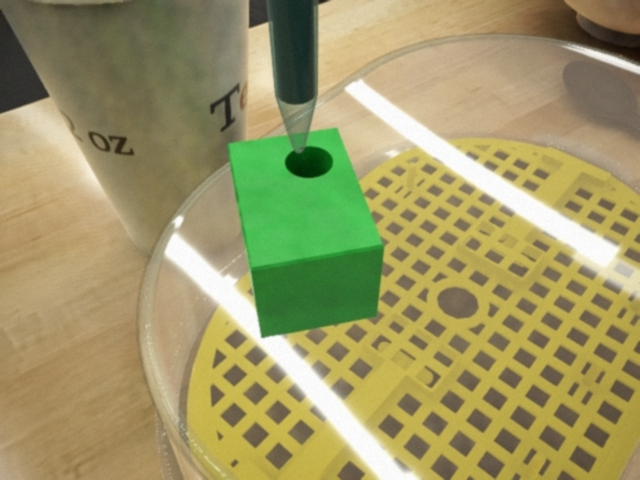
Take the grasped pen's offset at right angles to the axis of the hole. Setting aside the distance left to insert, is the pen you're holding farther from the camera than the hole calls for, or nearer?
Nearer

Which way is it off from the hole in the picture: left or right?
Left

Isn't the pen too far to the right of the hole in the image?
No
